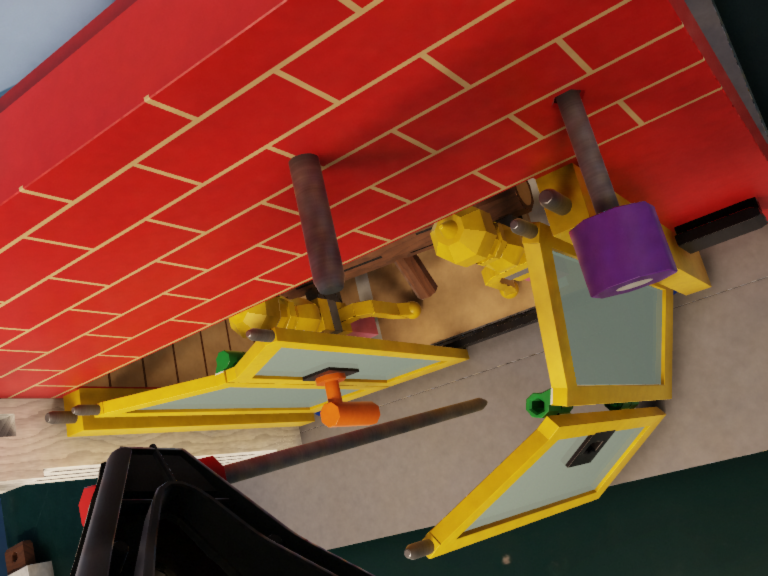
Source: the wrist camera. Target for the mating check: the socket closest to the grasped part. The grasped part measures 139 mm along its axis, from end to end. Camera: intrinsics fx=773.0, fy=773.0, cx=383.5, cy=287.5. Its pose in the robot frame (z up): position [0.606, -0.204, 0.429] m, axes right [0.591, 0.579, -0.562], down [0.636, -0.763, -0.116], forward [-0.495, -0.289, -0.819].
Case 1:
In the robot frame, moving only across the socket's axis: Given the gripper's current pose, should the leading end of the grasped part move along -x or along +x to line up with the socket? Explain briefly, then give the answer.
Move down in the image ≈ 1.3 mm, along [0.71, -0.70, 0.00]
Move farther from the camera ≈ -3.1 mm, along [-0.70, -0.71, 0.00]
x: 1.3 × 0.71 + -3.1 × -0.7 = 3.1 mm
So: +x

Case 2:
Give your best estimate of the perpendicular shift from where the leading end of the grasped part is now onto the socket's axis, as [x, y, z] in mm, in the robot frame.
[3.1, 1.3, 0.0]

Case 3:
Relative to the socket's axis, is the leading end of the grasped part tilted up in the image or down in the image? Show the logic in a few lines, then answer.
Leading end at (485, 402)
50 mm back along its center line: (393, 428)
If it were straight, that would be at (400, 403)
The difference has a component of 24.8 px down in the image
At about 3.81 px/mm, that's 24.8 / 3.81 = 6.5 mm
Its tail end leans asin(6.5 / 50) = 7° that way, so its leading end points up in the image
So: up

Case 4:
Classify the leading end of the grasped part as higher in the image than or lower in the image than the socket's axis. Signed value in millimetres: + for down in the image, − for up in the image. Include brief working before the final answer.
Leading end at (485, 402), socket at (537, 405)
Gap along the axis ≈ 33.7 mm
Pushed straight in, it lands at (528, 401)
Its miss has a component of 3.7 px up in the image
Scale that way ≈ 2.87 px/mm
Offset = 3.7 / 2.87 = 1.3 mm
So: -1.3

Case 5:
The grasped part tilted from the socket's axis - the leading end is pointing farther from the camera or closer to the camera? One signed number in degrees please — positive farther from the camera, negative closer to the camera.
-3

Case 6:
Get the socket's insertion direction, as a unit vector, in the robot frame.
[0.00, 0.00, -1.00]

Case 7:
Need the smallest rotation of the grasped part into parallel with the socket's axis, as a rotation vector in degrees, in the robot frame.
[-7, -3, 0]

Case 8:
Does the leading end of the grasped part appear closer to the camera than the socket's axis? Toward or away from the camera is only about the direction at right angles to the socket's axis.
no

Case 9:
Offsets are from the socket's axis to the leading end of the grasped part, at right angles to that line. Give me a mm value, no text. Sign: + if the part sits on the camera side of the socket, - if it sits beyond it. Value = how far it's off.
-3.1
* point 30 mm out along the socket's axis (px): (499, 406)
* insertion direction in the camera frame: [0.56, 0.12, 0.82]
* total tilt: 8 deg
